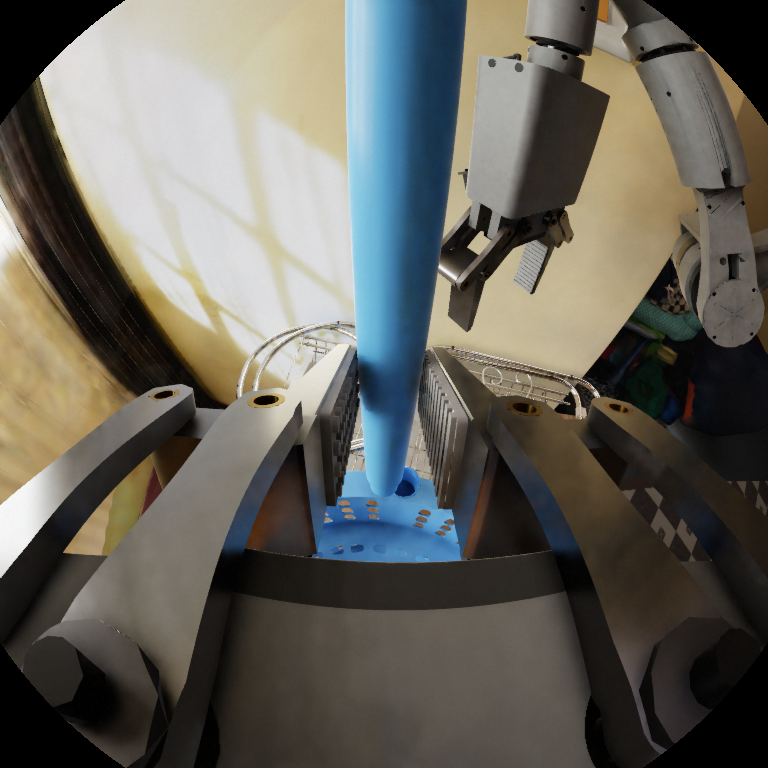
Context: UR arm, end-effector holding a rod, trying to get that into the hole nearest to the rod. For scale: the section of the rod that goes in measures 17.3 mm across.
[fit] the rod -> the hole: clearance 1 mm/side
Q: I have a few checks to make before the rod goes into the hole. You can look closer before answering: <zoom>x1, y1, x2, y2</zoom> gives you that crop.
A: <zoom>320, 420, 430, 530</zoom>
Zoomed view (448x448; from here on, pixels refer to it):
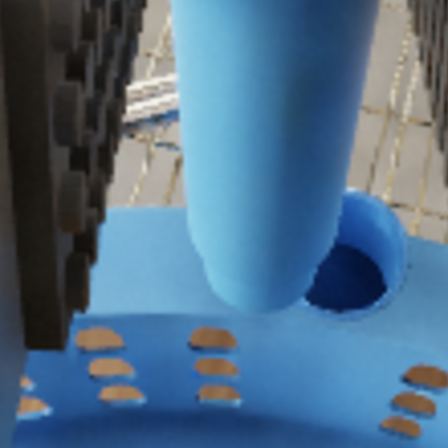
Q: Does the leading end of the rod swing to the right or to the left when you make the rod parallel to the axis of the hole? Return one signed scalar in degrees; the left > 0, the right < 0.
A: -1
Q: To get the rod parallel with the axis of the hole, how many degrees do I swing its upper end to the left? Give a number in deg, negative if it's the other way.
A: 1
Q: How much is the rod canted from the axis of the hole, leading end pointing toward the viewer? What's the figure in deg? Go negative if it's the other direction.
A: 5
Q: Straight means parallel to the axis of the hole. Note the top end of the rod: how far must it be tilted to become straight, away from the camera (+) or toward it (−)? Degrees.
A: -5°
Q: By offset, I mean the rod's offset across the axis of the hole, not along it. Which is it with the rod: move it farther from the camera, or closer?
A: Move it farther from the camera, 4.7 mm.
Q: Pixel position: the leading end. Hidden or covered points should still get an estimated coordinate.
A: (260, 262)
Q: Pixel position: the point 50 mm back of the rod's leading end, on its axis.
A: (268, 117)
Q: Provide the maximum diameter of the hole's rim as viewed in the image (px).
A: 121 px
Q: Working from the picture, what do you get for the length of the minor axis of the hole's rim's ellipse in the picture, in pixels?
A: 115 px
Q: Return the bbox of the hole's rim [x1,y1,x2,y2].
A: [280, 197, 401, 311]
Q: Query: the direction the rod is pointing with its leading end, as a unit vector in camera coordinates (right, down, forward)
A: [-0.02, 0.62, 0.78]
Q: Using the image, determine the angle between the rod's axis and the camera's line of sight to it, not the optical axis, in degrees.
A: 21 degrees
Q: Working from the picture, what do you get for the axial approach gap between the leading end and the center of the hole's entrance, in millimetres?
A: 7.3 mm
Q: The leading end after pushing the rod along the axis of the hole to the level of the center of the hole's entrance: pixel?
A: (260, 274)
